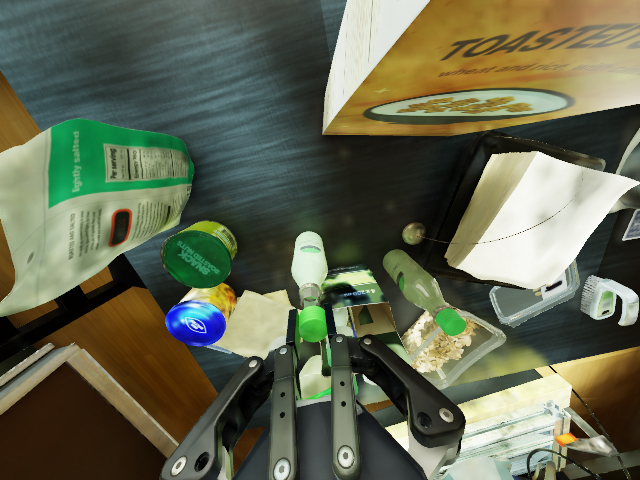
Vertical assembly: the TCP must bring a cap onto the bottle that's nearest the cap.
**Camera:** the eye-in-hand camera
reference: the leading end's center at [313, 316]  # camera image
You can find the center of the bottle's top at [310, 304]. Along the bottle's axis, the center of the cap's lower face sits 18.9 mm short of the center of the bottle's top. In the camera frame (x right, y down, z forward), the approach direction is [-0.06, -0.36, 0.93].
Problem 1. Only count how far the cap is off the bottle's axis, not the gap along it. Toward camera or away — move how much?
2 mm away from the camera.

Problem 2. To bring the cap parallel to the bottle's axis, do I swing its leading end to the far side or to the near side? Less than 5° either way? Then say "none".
none

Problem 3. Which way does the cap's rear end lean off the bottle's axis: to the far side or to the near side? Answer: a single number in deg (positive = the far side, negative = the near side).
-1
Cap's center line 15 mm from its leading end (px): [313, 328]
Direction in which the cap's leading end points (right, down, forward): [-0.06, -0.34, 0.94]
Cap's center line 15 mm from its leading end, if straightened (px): [313, 328]
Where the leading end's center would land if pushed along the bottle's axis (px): [312, 302]
